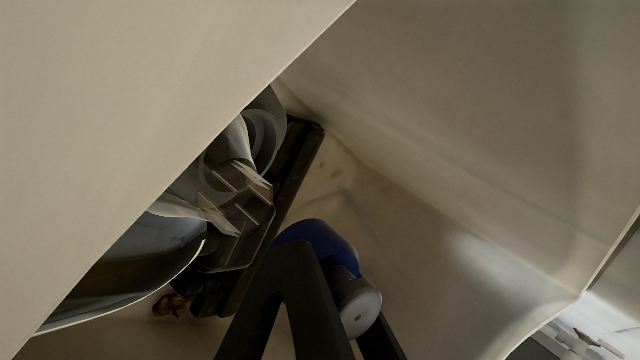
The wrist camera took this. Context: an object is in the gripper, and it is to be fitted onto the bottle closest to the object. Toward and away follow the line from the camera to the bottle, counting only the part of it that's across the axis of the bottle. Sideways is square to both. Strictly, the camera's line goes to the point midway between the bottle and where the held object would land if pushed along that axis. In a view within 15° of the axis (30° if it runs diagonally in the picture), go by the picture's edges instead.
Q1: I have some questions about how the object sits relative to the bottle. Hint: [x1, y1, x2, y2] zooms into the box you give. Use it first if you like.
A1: [150, 110, 400, 360]
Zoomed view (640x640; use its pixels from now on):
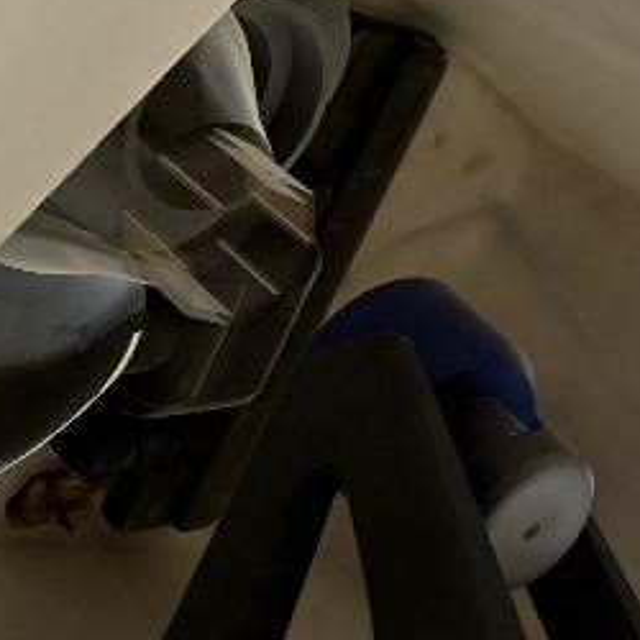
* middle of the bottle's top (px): (251, 253)
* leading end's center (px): (384, 370)
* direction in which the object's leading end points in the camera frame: [-0.54, -0.44, 0.72]
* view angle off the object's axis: 49°
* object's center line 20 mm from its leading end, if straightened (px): (501, 474)
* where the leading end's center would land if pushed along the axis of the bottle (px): (296, 291)

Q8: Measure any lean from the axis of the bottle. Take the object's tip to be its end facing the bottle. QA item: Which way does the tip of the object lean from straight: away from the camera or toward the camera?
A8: The tip leans 14° away from the camera.

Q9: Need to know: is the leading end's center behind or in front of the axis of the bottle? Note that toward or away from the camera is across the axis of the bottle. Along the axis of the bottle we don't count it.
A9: behind

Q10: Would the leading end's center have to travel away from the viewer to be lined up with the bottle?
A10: no
